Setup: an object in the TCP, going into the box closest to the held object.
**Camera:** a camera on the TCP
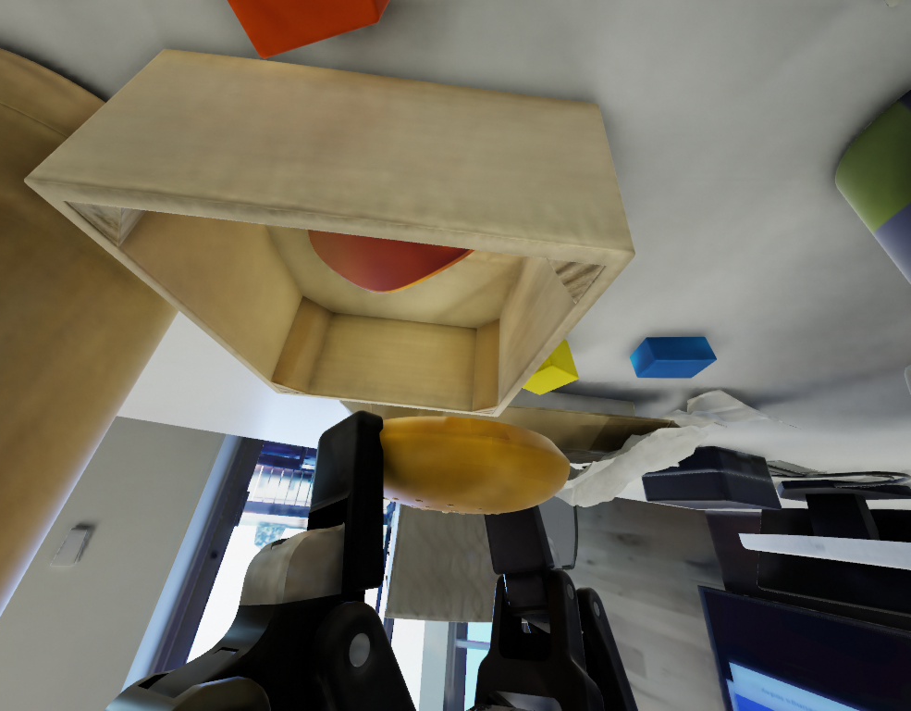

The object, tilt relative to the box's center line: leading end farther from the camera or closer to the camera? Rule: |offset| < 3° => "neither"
neither
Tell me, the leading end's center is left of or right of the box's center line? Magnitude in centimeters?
Right, 3.36 cm
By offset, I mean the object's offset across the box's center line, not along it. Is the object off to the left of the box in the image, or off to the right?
It's off to the right.
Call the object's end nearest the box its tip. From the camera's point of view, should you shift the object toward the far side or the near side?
The far side
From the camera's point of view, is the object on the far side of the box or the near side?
The near side
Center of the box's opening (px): x=374, y=355
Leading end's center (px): x=453, y=444
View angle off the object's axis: 79°
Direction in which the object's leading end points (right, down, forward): [0.08, -0.89, 0.46]
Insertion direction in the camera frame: [0.09, -0.89, 0.45]
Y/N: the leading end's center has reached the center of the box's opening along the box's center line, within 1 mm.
No
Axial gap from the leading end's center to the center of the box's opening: 3.25 cm
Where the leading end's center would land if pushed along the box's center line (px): x=459, y=359
